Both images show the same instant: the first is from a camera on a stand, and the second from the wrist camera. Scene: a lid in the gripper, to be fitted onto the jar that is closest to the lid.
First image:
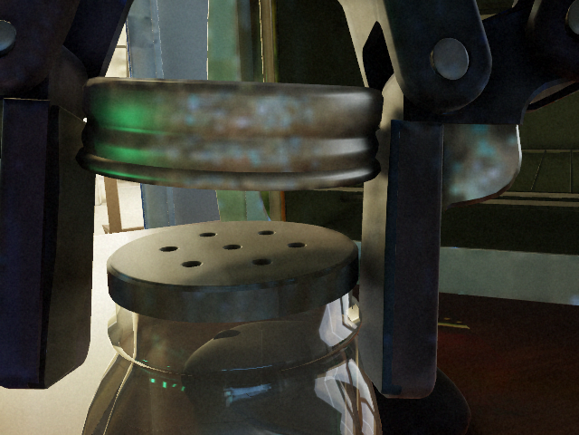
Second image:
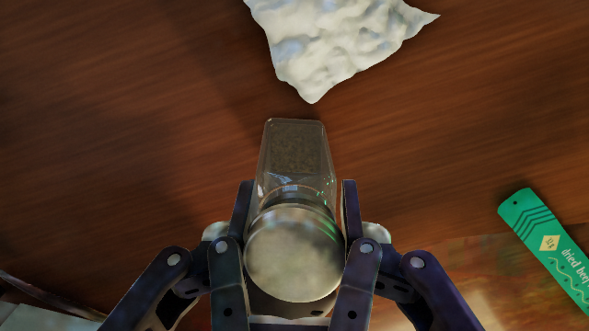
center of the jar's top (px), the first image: (233, 245)
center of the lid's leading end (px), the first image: (229, 163)
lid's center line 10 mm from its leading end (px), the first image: (230, 96)
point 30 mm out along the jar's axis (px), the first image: (221, 58)
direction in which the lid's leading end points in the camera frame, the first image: [-0.04, 0.97, 0.22]
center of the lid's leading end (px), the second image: (296, 246)
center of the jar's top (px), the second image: (296, 234)
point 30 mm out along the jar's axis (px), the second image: (299, 279)
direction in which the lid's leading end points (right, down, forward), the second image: [0.05, -0.43, 0.90]
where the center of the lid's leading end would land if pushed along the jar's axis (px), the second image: (295, 227)
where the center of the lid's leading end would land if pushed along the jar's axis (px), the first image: (235, 252)
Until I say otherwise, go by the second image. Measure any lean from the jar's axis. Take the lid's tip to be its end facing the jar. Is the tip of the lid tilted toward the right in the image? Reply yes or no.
yes
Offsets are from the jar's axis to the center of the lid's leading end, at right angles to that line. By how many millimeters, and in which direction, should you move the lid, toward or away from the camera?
4.6 mm away from the camera
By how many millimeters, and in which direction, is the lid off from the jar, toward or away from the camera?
4.6 mm toward the camera
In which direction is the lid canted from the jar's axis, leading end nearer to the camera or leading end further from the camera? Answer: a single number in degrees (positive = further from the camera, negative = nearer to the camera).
+1
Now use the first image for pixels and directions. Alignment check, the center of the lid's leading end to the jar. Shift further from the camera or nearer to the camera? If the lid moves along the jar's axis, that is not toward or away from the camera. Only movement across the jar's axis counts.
further
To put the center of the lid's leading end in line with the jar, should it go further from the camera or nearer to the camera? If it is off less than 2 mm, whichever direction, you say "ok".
further
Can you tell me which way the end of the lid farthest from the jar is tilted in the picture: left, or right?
Right
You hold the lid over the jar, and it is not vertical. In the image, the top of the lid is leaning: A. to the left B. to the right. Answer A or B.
B
